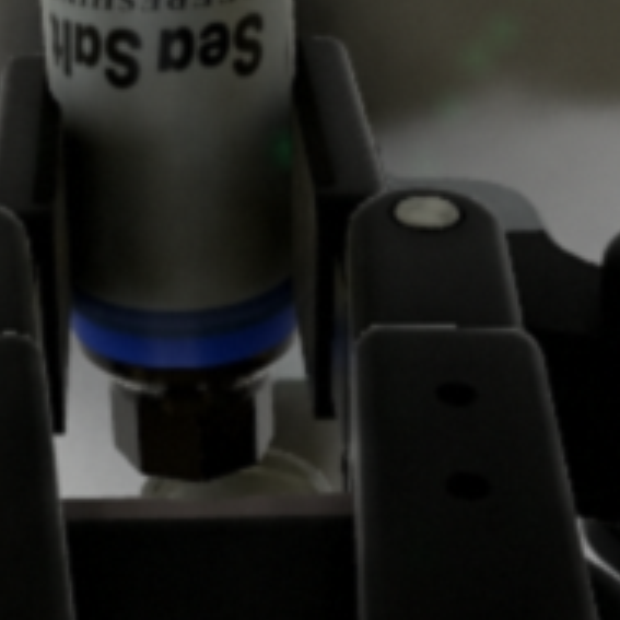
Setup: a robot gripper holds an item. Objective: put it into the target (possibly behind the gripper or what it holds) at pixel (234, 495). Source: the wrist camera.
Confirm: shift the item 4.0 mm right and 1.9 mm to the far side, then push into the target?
Yes. It's already straight, so go ahead.
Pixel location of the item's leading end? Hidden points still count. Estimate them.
[193, 439]
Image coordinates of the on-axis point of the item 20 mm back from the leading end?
[182, 264]
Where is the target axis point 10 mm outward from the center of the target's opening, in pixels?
[231, 412]
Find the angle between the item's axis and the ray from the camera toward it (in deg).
58.5
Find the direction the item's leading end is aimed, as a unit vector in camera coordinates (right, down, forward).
[0.08, 0.94, 0.33]
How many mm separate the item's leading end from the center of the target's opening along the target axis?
8.2 mm
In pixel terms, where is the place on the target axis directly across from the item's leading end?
[231, 427]
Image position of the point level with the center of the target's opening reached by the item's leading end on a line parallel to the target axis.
[197, 506]
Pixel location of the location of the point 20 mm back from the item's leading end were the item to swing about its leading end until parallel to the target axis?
[183, 264]
